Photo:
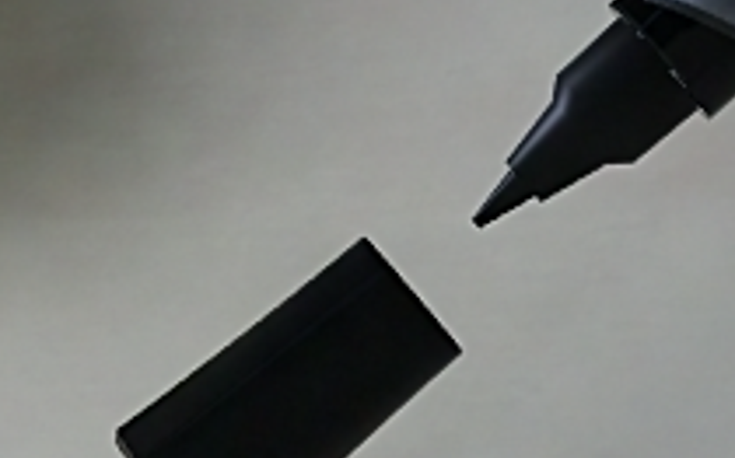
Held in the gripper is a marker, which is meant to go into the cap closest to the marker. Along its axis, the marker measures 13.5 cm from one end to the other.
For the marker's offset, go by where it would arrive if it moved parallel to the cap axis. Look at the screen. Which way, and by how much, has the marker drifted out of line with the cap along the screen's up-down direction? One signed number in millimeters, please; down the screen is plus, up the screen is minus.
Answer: -1 mm
